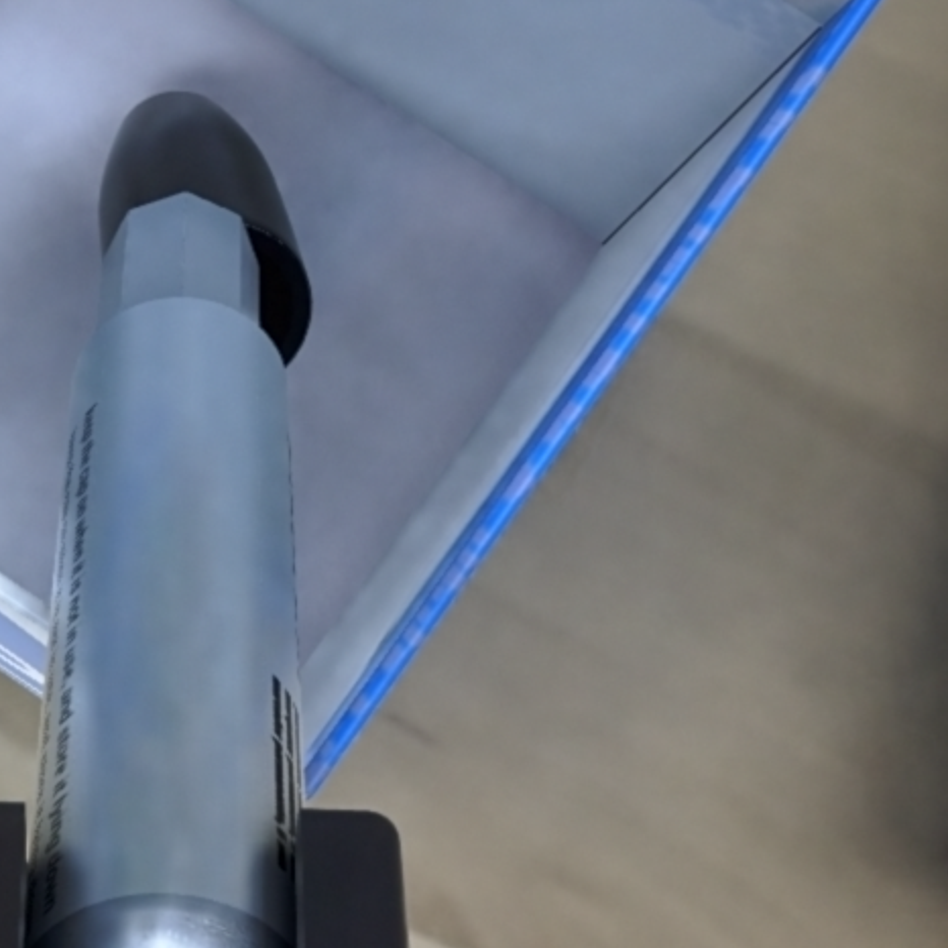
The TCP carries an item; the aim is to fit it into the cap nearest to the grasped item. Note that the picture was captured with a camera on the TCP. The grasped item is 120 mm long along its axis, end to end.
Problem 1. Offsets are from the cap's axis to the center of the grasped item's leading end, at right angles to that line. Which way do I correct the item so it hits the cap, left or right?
right

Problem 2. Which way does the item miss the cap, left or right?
left

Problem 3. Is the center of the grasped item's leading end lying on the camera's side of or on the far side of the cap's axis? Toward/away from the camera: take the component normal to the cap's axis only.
Camera's side

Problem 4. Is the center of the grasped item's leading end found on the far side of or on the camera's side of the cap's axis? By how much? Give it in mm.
8.6 mm to the camera's side

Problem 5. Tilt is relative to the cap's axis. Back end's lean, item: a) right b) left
b

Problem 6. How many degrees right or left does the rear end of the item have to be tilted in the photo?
6.2° right.

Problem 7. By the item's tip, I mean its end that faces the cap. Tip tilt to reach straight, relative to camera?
2.2° away from the camera.

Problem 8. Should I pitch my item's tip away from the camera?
Yes.
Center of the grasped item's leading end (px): x=180, y=263
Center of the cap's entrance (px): x=211, y=314
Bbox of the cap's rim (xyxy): [129, 237, 293, 387]
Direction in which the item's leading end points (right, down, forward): [0.10, -0.64, 0.76]
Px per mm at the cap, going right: 9.3
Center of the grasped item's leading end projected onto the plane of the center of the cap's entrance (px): x=177, y=247
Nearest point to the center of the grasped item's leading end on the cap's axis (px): x=214, y=330
